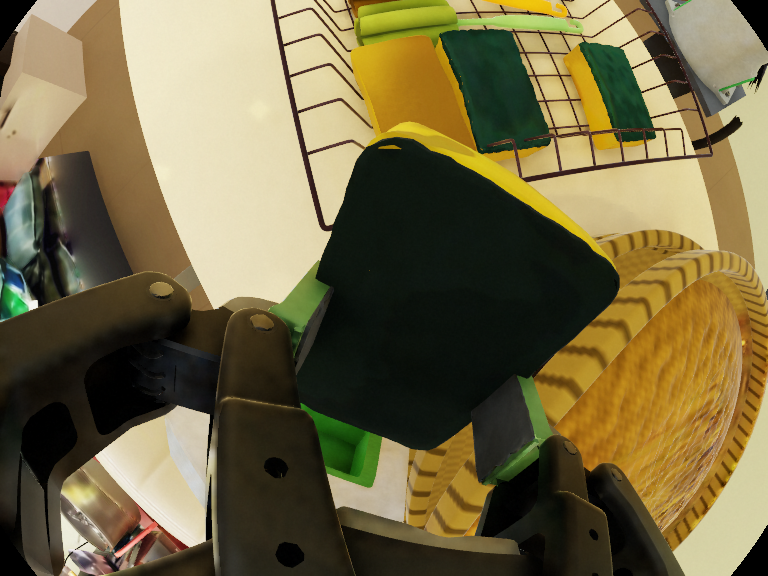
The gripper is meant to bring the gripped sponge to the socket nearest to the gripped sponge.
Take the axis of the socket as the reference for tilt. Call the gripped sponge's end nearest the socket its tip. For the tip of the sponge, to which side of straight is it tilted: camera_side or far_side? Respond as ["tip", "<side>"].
["tip", "far_side"]
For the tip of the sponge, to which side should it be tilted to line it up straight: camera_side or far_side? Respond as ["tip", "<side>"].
["tip", "camera_side"]
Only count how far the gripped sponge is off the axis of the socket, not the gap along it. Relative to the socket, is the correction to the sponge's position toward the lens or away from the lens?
Away from the lens
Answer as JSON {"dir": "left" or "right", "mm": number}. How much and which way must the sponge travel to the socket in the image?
{"dir": "left", "mm": 18.4}
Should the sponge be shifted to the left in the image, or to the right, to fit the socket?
It should be shifted to the left.
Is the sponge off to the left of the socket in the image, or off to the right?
It's off to the right.
